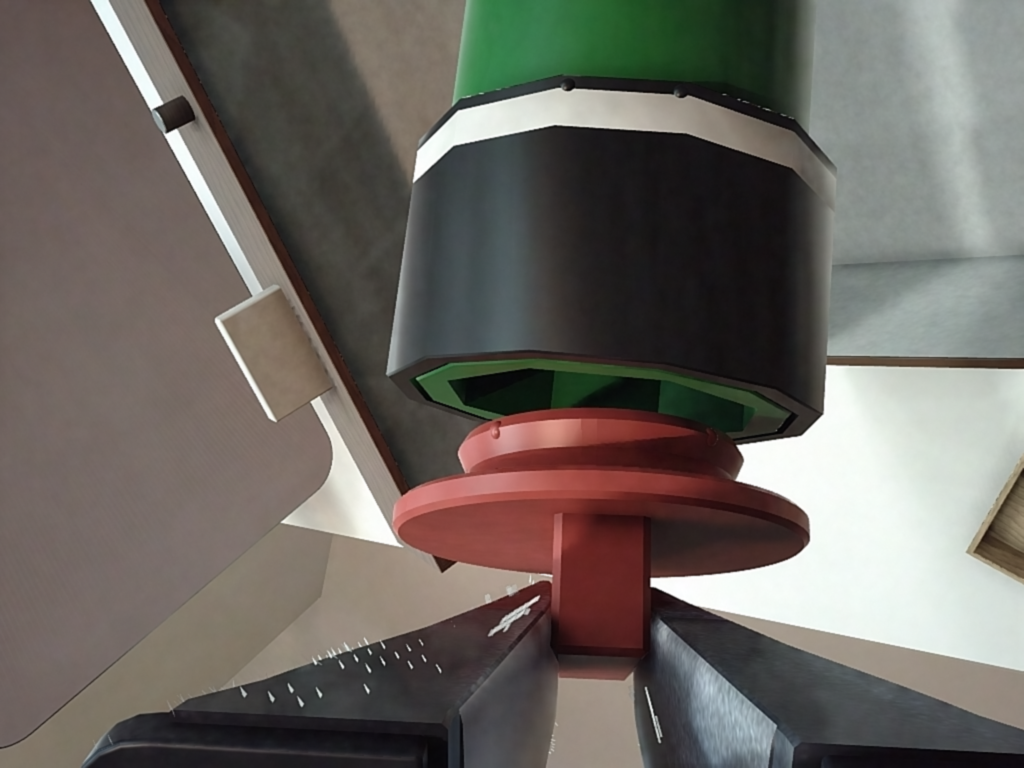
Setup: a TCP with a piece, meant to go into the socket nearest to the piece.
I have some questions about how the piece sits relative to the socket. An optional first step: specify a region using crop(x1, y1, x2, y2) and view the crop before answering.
crop(350, 208, 910, 768)
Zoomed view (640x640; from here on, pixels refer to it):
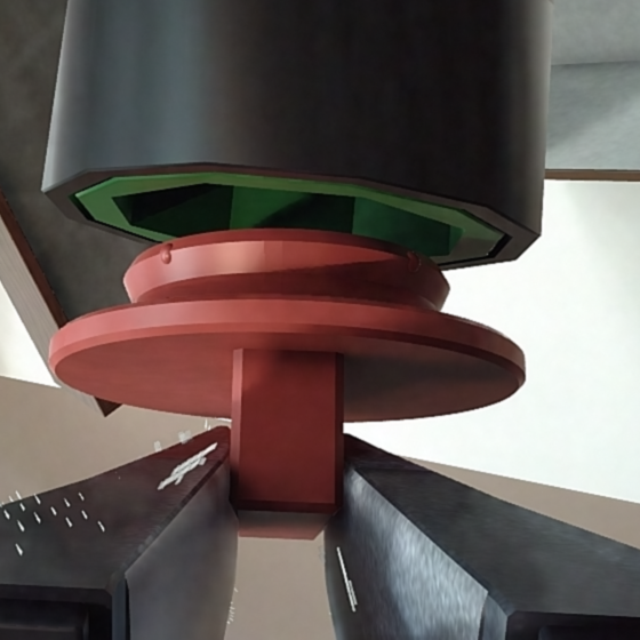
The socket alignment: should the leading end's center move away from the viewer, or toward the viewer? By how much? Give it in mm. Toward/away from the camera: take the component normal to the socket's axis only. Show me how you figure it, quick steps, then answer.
Leading end at x=285, y=276, socket at x=285, y=227
Gap along the axis ≈ 5.8 mm
Pushed straight in, it lands at x=289, y=231
Its miss has a component of 3.7 px away from the viewer
Scale that way ≈ 1.49 px/mm
Offset = 3.7 / 1.49 = 2.5 mm
Answer: Toward, 2.5 mm
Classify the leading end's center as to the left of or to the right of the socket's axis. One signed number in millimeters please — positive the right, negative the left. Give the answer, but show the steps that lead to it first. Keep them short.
Leading end at x=285, y=276, socket at x=285, y=227
Gap along the axis ≈ 5.8 mm
Pushed straight in, it lands at x=289, y=231
Its miss has a component of 4.5 px to the right
Scale that way ≈ 7.88 px/mm
Offset = 4.5 / 7.88 = 0.6 mm
Answer: 0.6
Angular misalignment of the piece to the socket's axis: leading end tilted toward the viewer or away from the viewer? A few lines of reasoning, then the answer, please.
If it were straight, the piece would be seen about 81° from end-on
It's seen about 74° from end-on
Its tail end leans 81 - 74 = 7° toward the viewer, so its leading end points away from the viewer
Answer: Away
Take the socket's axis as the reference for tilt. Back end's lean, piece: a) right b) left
a
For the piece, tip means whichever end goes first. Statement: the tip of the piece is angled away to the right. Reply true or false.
false
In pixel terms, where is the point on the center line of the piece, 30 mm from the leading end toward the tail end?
x=280, y=518
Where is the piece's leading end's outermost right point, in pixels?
x=450, y=281
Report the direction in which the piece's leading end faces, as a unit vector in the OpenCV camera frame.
[0.05, -0.94, 0.33]
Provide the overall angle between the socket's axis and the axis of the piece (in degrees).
8°
